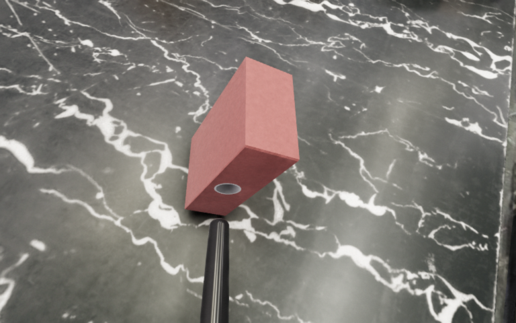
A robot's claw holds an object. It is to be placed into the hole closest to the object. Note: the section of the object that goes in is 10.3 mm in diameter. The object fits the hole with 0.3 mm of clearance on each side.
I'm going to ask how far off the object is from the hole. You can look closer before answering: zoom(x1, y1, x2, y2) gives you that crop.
zoom(120, 130, 300, 310)
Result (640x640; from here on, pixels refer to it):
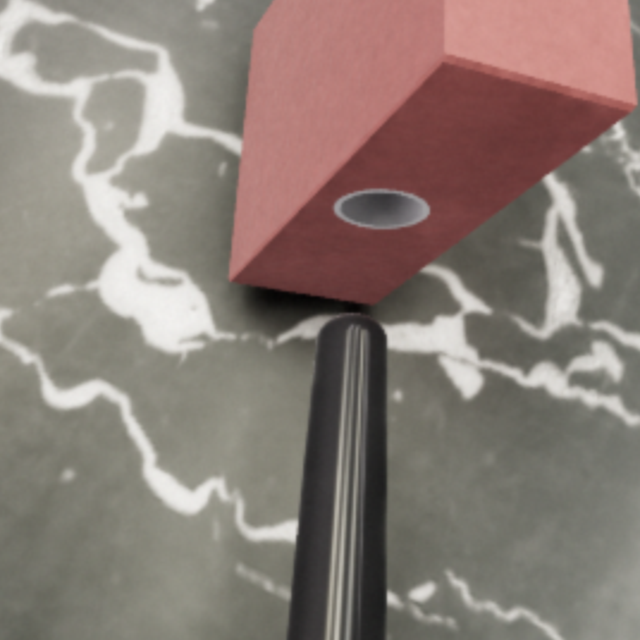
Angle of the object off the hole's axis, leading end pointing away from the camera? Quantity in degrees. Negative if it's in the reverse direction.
7
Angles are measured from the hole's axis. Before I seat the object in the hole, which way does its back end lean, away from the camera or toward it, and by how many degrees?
Toward the camera, by 7 degrees.
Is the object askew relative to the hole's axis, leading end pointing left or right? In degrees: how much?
0°
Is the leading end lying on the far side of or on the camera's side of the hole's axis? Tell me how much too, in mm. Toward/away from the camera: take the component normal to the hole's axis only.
2.2 mm to the far side
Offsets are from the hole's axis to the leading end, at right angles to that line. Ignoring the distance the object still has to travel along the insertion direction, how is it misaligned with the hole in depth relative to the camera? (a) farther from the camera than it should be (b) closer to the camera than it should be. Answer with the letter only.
a
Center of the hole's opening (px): (381, 209)
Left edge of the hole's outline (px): (340, 208)
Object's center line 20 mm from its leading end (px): (345, 473)
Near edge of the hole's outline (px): (383, 192)
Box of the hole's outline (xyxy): [340, 192, 423, 226]
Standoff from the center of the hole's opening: 14.1 mm
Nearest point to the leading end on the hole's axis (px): (378, 312)
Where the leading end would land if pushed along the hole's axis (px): (357, 215)
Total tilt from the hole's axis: 7°
